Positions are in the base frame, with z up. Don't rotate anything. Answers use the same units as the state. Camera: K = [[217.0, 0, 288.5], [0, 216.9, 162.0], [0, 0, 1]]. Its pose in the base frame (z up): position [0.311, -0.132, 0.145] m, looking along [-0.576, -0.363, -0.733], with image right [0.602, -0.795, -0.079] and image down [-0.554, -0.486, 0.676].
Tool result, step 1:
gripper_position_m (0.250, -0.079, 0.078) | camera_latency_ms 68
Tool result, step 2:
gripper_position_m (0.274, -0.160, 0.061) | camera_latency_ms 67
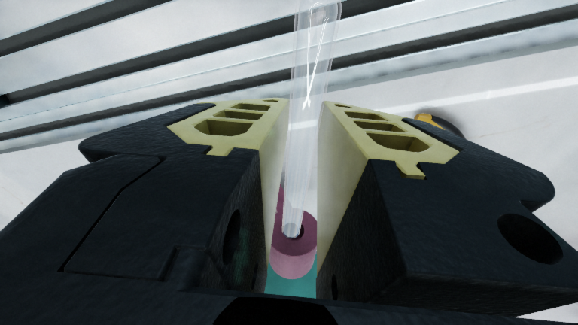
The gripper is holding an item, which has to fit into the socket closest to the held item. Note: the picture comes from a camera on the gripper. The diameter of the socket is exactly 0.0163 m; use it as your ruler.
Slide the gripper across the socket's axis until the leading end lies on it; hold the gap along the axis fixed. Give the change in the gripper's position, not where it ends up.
(0.001, -0.002, -0.001)
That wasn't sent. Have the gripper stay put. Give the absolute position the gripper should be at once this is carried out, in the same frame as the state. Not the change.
(0.274, -0.160, 0.061)
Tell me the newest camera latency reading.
67 ms
